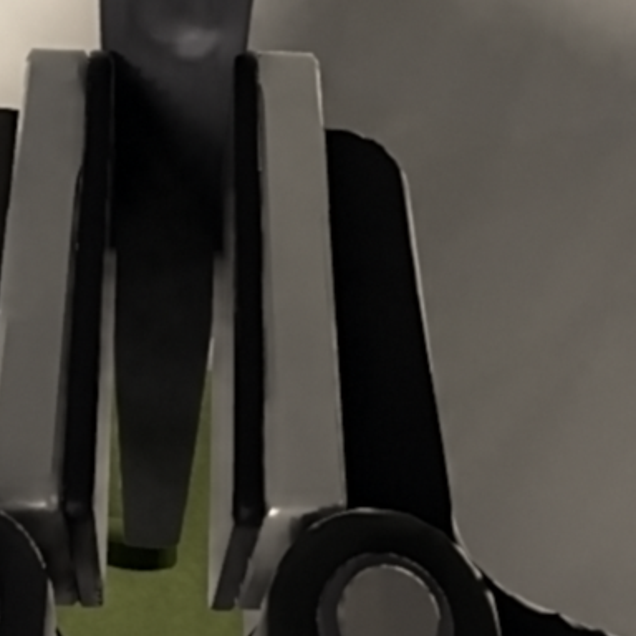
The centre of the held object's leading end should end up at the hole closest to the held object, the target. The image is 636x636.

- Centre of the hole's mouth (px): (136, 545)
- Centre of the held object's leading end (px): (151, 539)
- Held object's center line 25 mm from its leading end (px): (156, 464)
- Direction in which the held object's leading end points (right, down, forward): [-0.07, 0.63, 0.78]
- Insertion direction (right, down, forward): [-0.29, 0.53, 0.80]
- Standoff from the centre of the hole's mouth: 0.40 cm
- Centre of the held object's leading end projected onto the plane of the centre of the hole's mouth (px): (145, 546)
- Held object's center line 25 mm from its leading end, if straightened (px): (197, 483)
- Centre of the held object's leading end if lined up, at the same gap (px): (142, 537)
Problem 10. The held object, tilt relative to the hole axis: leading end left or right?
Right
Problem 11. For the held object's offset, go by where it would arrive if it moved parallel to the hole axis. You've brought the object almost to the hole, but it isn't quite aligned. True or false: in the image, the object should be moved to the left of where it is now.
True
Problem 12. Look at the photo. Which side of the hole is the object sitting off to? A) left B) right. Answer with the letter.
B
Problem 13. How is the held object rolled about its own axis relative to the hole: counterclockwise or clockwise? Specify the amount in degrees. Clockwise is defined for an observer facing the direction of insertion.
1° clockwise
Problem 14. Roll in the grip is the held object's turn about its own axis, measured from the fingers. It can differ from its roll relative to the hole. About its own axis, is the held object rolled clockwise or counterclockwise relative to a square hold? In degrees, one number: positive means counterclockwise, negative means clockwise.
0
